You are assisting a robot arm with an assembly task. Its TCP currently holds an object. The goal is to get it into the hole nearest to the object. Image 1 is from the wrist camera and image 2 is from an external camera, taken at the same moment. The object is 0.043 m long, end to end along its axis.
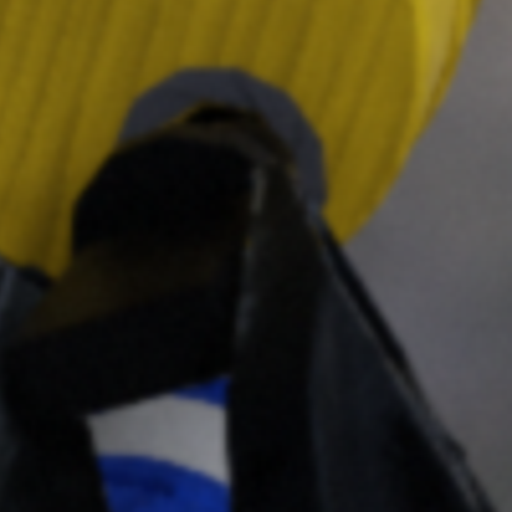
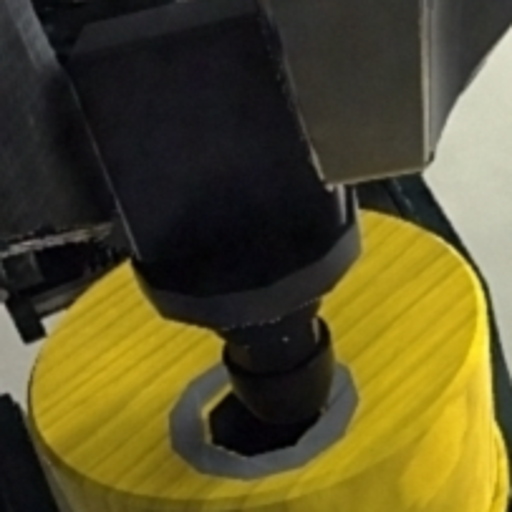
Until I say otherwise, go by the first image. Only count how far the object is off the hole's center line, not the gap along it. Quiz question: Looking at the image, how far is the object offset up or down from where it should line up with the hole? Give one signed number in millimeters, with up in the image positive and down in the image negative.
+1.6 mm

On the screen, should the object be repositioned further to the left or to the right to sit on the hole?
It should be repositioned further to the left.
